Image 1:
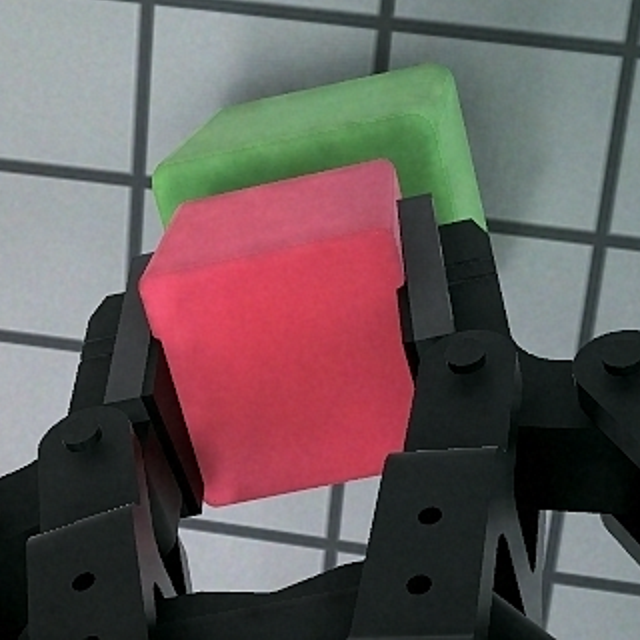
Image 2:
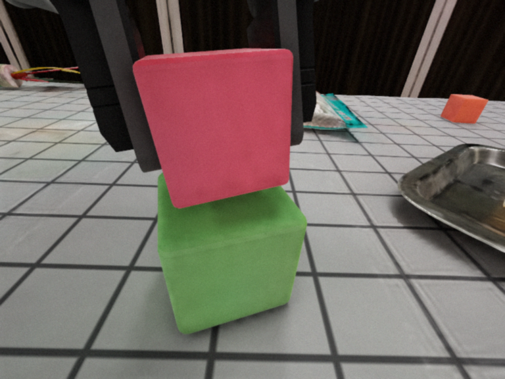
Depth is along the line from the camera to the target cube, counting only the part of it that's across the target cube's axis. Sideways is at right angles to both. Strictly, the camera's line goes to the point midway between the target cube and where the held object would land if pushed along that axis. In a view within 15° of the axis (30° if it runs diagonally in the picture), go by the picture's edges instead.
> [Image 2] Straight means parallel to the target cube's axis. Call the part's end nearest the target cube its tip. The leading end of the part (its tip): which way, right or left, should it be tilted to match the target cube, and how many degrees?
Left, 6°
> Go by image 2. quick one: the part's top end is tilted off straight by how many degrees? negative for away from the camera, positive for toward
-2°
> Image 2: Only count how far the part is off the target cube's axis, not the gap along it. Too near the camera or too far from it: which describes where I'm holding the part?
Too near the camera.
